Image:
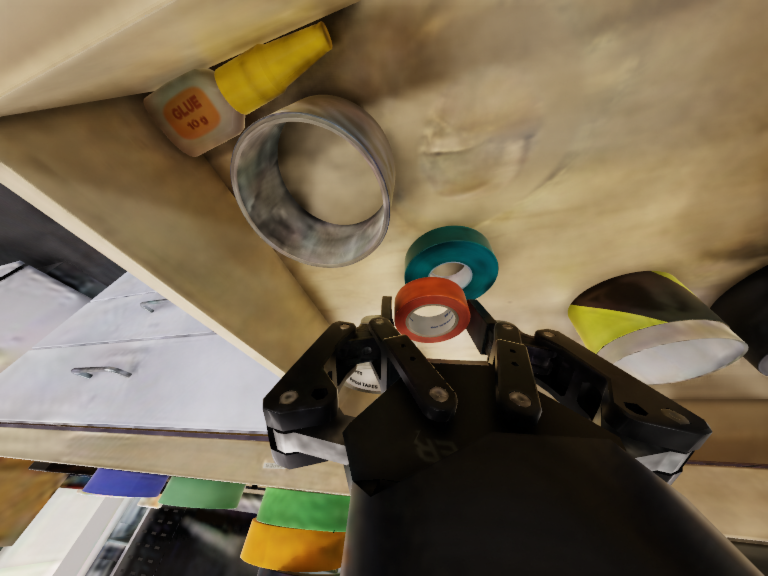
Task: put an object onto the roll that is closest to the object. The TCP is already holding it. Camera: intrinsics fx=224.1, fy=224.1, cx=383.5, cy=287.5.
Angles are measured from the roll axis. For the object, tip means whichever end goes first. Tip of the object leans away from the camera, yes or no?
Yes

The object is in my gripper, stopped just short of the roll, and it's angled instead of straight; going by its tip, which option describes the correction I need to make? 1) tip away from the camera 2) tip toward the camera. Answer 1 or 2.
2

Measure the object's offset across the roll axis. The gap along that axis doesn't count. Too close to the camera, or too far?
Too far.

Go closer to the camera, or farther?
Closer.

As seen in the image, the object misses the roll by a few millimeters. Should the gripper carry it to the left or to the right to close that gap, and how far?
To the right, 18 mm

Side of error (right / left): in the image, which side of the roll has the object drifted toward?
Left

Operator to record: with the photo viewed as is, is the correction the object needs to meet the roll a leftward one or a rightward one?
Rightward

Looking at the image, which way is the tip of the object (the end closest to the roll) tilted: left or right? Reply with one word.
left

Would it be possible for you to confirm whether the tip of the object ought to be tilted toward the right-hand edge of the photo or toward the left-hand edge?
It ought to be tilted toward the right-hand edge.
